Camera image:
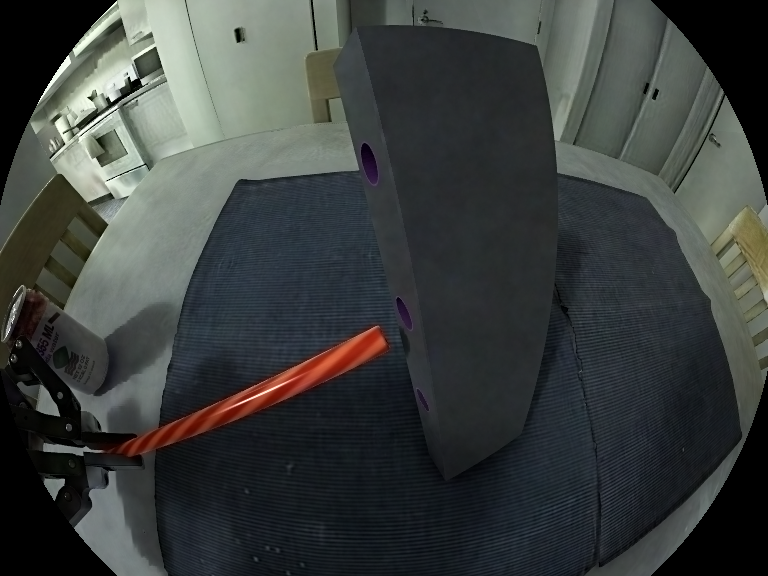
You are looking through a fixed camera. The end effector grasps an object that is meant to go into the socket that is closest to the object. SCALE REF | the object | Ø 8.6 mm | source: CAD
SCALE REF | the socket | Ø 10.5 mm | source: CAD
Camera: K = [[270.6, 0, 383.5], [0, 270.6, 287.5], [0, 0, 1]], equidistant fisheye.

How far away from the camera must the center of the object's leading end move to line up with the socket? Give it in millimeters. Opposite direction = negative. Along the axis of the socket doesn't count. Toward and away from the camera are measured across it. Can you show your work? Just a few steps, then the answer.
Leading end at [384, 337], socket at [404, 313]
Gap along the axis ≈ 7.4 mm
Pushed straight in, it lands at [405, 328]
Its miss has a component of 4.0 px further from the camera
Scale that way ≈ 0.78 px/mm
Offset = 4.0 / 0.78 = 5.1 mm
=> -5.1

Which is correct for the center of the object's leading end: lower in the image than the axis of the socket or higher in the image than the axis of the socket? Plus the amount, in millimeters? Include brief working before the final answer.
Leading end at [384, 337], socket at [404, 313]
Gap along the axis ≈ 7.4 mm
Pushed straight in, it lands at [405, 328]
Its miss has a component of 13.9 px toward the bottom of the picture
Scale that way ≈ 3.24 px/mm
Offset = 13.9 / 3.24 = 4.3 mm
=> lower, 4.3 mm

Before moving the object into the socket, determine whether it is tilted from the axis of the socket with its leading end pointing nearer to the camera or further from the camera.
nearer

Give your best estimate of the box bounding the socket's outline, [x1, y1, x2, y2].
[396, 297, 412, 329]

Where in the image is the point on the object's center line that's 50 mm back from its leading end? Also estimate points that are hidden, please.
[257, 397]

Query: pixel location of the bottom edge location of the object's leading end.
[390, 349]

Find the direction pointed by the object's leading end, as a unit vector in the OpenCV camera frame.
[0.89, -0.46, 0.02]

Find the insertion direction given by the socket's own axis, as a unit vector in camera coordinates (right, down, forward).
[0.91, -0.35, 0.22]
